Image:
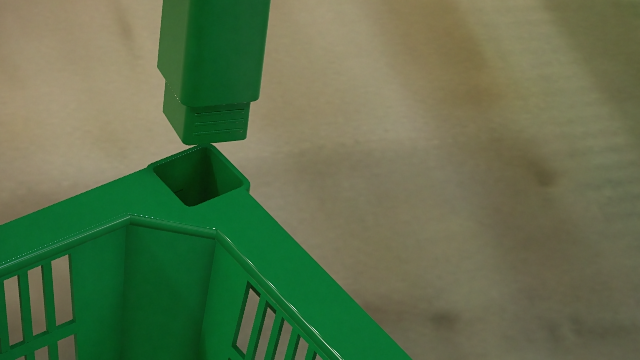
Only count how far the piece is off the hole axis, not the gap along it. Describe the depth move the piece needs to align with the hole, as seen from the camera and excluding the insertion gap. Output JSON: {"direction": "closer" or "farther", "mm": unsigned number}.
{"direction": "closer", "mm": 4.1}
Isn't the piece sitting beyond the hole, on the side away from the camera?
Yes
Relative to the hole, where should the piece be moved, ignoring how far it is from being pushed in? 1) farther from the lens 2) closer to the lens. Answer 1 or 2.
2
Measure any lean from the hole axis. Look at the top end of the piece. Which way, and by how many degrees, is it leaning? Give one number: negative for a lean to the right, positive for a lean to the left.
-2°
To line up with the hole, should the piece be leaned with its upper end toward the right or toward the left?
Its upper end should be leaned toward the left.
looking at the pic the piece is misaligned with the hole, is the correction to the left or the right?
to the left
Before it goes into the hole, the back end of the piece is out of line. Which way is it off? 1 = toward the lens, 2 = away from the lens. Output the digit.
2
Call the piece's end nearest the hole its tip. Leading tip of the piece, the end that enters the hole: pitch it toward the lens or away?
Away
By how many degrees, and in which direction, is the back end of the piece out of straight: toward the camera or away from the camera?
10°, away from the camera
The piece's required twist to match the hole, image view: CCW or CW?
CCW
